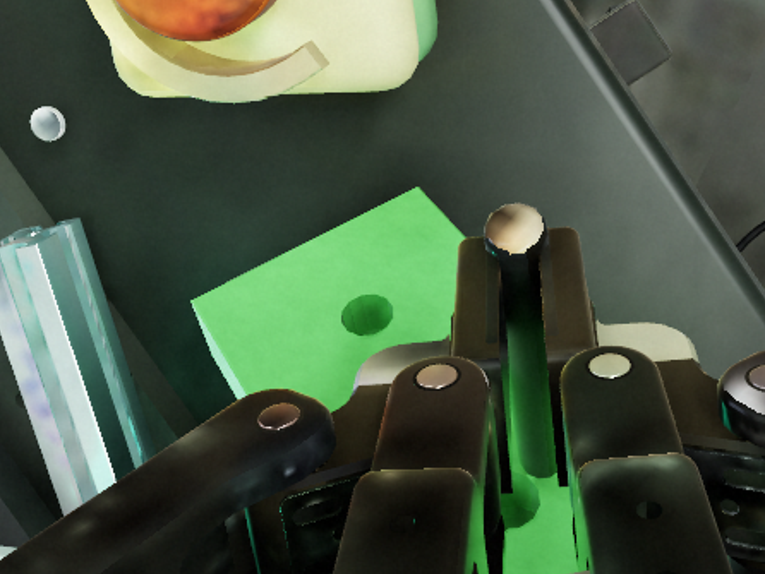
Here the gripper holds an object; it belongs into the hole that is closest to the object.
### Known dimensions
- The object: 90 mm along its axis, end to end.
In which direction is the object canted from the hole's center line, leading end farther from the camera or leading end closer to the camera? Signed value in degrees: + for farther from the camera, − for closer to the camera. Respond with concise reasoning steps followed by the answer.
If it were straight, the object would be seen about 33° from end-on
It's seen about 22° from end-on
Its rear end leans 33 - 22 = 11° closer to the camera, so its leading end points farther from the camera
So: +11
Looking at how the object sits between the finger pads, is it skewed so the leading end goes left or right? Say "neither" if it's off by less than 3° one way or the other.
neither
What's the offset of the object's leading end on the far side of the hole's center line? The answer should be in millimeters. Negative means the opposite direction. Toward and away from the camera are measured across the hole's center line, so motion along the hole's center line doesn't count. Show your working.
Leading end at (541, 459), hole at (508, 499)
Gap along the axis ≈ 5.6 mm
Pushed straight in, it lands at (543, 474)
Its miss has a component of 21.4 px farther from the camera
Scale that way ≈ 4.21 px/mm
Offset = 21.4 / 4.21 = 5.1 mm
So: +5.1
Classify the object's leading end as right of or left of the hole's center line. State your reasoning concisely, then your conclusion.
Leading end at (541, 459), hole at (508, 499)
Gap along the axis ≈ 5.6 mm
Pushed straight in, it lands at (543, 474)
Its miss has a component of 37.5 px right
Scale that way ≈ 4.7 px/mm
Offset = 37.5 / 4.7 = 8.0 mm
So: Right
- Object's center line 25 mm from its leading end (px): (535, 409)
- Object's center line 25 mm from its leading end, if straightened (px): (534, 387)
